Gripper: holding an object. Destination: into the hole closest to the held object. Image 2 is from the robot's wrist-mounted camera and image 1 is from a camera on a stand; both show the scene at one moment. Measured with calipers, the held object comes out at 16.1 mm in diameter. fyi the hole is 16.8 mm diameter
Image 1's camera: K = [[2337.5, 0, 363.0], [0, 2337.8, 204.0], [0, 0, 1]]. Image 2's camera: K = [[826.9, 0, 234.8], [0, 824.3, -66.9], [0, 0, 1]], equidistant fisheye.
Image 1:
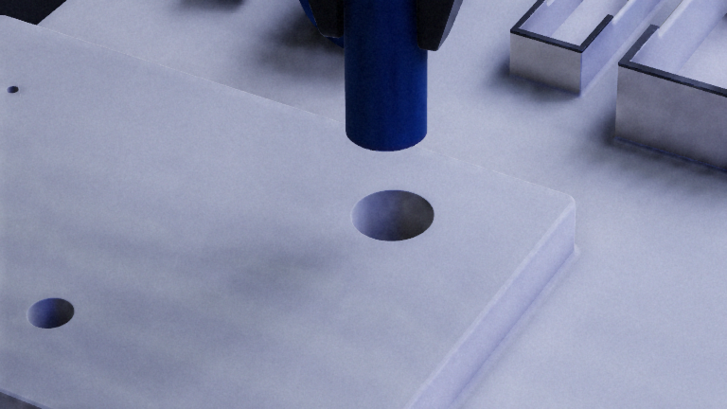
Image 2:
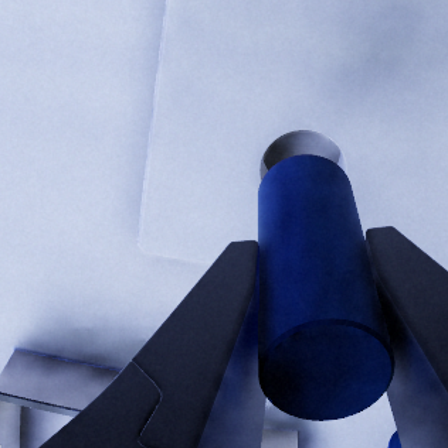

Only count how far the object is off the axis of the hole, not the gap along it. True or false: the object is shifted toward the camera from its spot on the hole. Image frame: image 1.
True
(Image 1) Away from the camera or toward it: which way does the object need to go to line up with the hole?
away
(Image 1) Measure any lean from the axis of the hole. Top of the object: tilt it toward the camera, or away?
Toward
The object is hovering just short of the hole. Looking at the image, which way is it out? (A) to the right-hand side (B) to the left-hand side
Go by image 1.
B
